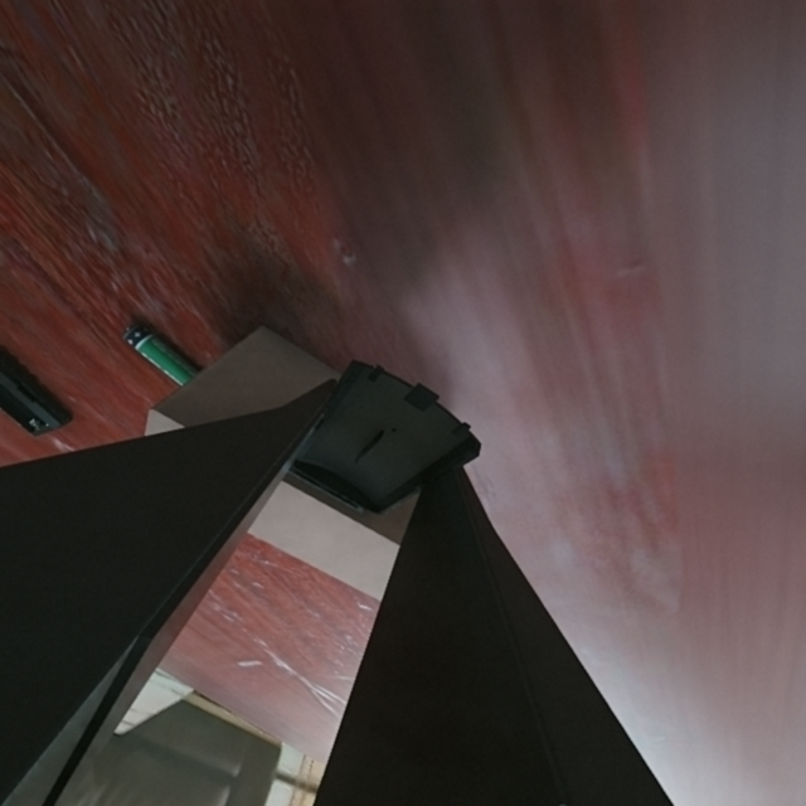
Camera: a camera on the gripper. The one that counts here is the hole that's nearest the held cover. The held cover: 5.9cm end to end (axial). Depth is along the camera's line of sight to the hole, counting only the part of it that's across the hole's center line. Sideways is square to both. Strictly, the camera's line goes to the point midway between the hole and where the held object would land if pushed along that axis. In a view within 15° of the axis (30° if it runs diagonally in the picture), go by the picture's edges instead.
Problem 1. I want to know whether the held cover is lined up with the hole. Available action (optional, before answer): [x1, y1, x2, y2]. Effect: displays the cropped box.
[190, 300, 500, 610]
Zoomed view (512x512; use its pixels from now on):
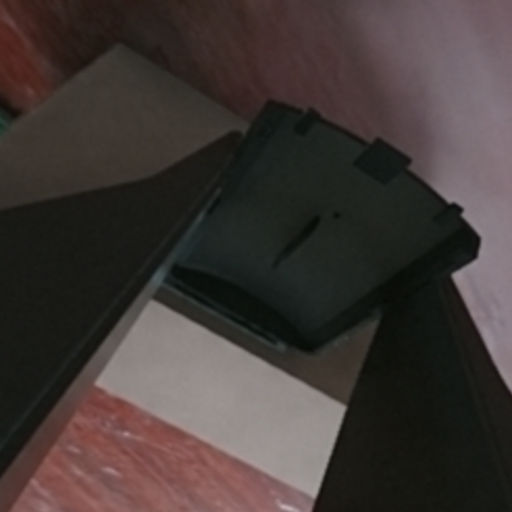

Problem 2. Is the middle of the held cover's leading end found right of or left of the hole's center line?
right

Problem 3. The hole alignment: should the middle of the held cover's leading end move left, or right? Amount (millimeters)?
9.0 mm left

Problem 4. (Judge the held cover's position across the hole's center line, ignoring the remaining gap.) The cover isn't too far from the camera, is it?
No, it isn't.

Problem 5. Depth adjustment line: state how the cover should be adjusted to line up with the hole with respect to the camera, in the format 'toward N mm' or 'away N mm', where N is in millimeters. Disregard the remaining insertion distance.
away 0.9 mm

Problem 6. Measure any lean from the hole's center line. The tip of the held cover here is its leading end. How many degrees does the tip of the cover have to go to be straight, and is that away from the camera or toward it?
12.8°, toward the camera
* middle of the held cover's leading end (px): (244, 302)
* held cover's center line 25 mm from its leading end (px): (291, 256)
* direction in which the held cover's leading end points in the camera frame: [-0.47, 0.49, 0.73]
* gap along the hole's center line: 3.3 mm
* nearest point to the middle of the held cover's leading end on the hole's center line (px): (211, 274)
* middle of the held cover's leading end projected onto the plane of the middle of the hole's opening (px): (237, 310)
